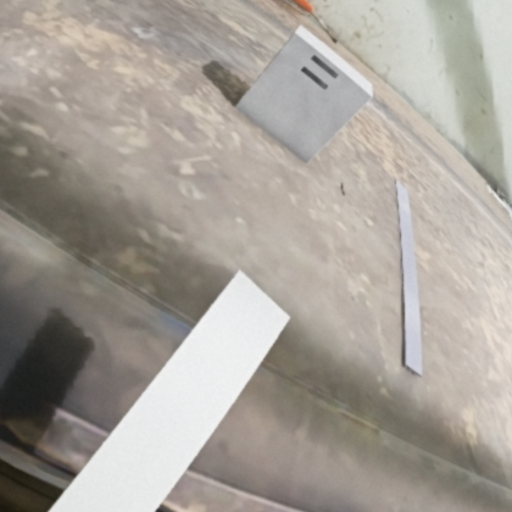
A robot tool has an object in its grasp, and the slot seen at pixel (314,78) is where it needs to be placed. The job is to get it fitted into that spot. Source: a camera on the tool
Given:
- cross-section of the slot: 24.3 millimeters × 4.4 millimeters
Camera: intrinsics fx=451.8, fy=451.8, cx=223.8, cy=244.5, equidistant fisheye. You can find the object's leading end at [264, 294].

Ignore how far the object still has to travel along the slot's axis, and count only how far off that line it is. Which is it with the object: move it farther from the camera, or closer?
Move it farther from the camera, 11.5 mm.

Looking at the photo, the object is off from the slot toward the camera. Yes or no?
Yes

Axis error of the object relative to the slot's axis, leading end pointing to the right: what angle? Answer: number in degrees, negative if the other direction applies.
15

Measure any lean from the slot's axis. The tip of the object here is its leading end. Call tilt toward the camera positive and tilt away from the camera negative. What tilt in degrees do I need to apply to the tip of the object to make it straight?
-15°

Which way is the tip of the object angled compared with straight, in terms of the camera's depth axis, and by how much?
Toward the camera, 15°

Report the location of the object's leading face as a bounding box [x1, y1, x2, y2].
[238, 269, 290, 317]

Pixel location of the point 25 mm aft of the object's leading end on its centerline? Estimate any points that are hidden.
[217, 360]

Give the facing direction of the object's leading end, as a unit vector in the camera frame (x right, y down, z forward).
[0.54, -0.66, 0.53]

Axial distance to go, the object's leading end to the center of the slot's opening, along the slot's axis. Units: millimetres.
Can't tell exactly from this far: about 226 to 263 mm. A closer look would settle it.

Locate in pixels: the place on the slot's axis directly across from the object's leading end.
[228, 309]

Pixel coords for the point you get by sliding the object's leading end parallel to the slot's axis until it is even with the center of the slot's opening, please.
[329, 68]
